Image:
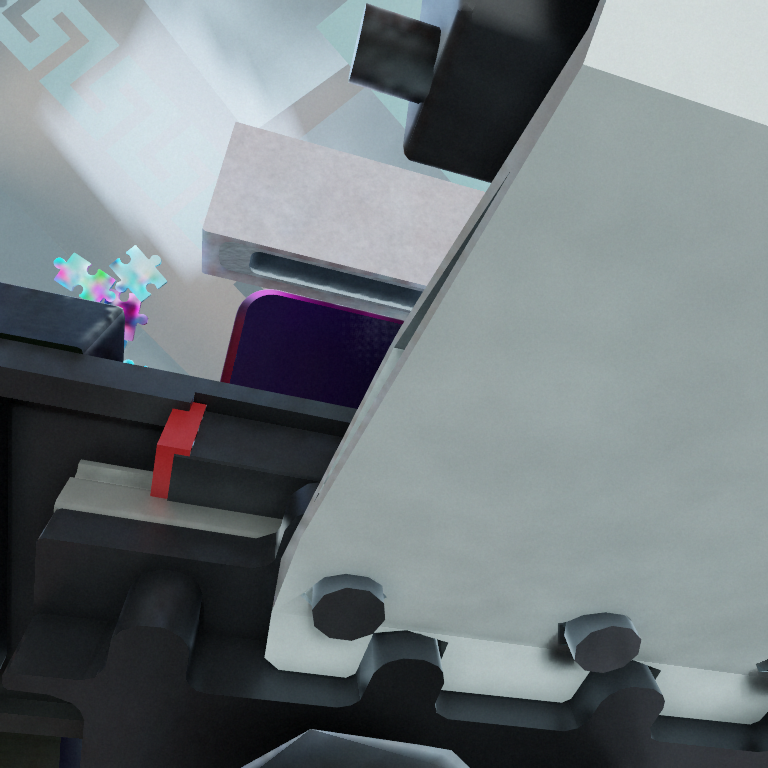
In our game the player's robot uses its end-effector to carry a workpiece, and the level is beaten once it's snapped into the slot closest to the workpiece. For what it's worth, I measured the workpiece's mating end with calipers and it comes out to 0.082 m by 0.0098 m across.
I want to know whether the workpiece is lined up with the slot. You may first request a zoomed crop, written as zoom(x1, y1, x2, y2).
zoom(220, 20, 690, 490)
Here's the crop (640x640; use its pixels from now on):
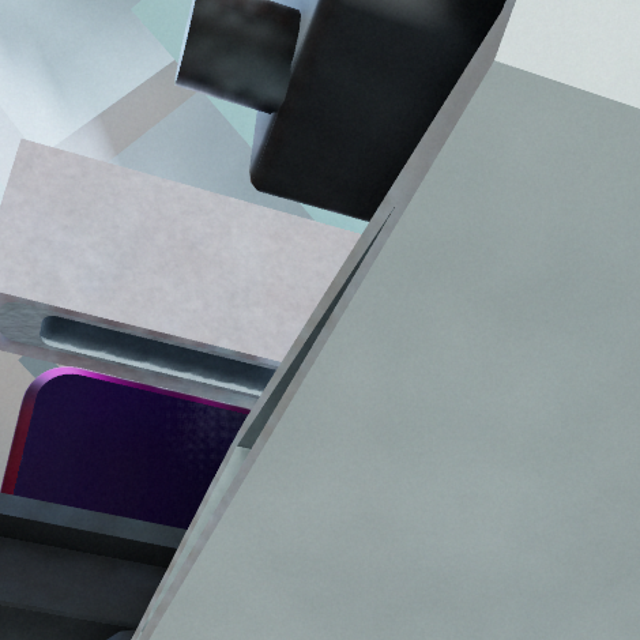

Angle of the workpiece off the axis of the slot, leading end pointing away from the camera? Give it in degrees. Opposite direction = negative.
-7

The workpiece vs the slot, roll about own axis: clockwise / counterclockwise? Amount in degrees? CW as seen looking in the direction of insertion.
0°

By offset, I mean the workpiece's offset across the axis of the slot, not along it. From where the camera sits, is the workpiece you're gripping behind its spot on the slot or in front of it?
In front

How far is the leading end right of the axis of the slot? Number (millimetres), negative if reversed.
1.7

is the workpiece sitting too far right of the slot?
yes

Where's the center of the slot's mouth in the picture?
(200, 367)

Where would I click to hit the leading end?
(202, 402)

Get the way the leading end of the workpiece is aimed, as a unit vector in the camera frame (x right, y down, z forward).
[0.13, -0.92, 0.37]

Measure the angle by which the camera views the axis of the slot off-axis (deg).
53°

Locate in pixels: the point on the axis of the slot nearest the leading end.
(192, 429)

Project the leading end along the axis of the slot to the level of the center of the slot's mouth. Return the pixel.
(211, 338)
